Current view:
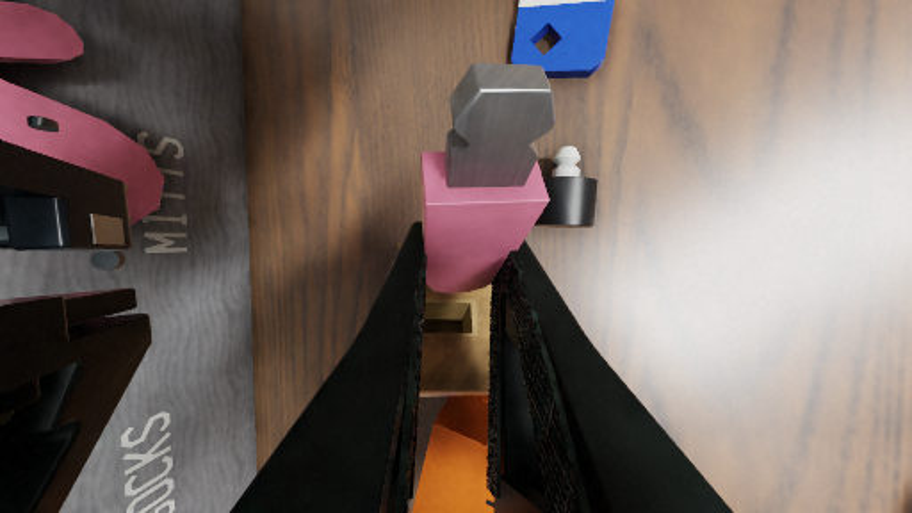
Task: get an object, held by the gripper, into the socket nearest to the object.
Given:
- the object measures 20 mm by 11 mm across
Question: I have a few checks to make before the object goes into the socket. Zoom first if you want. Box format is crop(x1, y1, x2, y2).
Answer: crop(290, 0, 670, 380)
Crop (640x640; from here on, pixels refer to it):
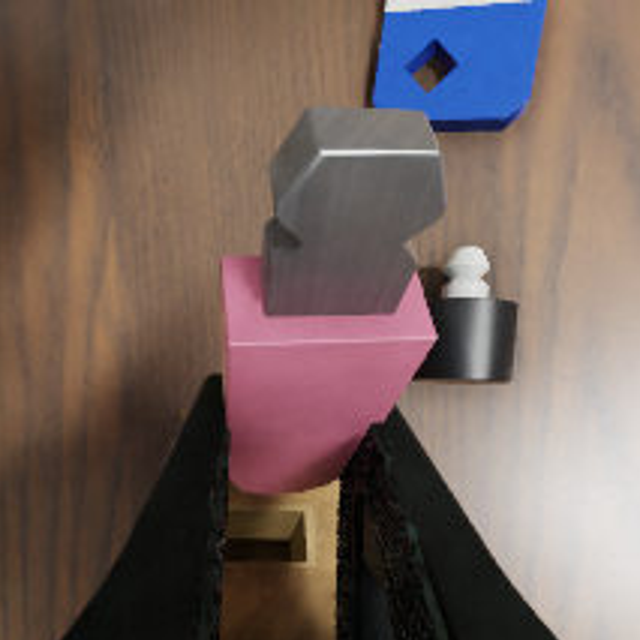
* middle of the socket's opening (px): (261,535)
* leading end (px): (280,464)
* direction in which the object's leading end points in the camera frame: [-0.10, 0.44, 0.89]
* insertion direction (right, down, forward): [-0.12, 0.48, 0.87]
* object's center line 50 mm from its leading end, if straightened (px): (353,219)
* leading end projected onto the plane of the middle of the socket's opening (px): (264,520)
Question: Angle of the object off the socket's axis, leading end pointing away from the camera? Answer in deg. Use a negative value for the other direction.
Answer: 3
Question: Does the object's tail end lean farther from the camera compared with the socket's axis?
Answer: no
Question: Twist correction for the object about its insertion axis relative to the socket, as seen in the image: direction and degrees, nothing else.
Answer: clockwise 5°
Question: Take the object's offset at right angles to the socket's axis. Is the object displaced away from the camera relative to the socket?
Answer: Yes
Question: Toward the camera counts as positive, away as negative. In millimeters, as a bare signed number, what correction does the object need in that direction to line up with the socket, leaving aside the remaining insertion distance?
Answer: 3.6
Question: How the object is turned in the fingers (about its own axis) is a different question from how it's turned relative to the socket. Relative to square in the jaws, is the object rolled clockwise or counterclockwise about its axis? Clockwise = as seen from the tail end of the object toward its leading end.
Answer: counterclockwise
